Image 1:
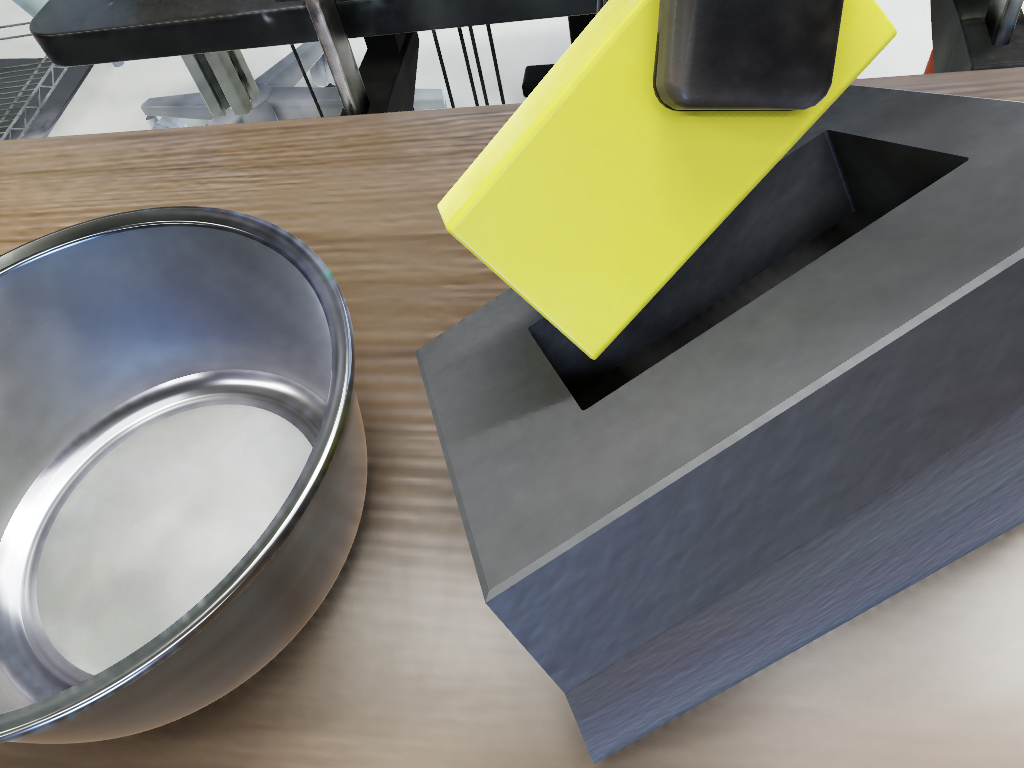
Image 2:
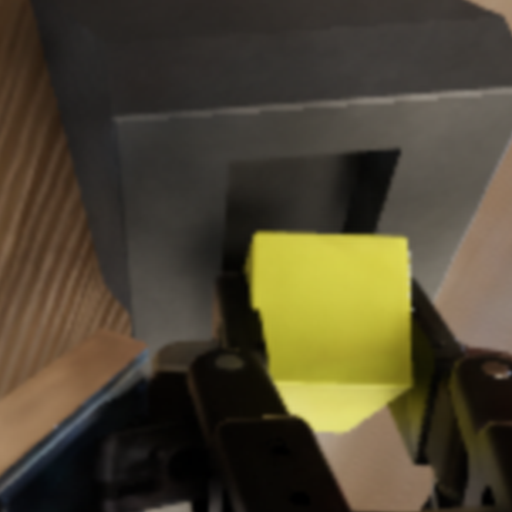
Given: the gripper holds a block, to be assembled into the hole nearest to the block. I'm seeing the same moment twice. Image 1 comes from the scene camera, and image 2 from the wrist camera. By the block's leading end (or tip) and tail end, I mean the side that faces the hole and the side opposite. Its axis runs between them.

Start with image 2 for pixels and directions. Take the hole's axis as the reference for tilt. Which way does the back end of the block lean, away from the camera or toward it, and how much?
Away from the camera, 13 degrees.

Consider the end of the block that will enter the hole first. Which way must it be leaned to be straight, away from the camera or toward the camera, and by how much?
Away from the camera, 13°

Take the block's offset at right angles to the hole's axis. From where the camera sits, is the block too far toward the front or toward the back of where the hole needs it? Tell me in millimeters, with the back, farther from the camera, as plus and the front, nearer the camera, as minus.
-2 mm

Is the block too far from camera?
No

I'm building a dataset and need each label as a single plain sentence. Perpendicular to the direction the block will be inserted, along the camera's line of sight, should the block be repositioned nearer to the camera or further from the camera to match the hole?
It should be repositioned further from the camera.

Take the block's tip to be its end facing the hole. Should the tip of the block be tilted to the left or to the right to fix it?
The tip should be tilted to the left.

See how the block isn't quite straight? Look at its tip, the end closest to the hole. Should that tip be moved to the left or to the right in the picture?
Left

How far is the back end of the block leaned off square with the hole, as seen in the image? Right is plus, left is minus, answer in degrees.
-11°
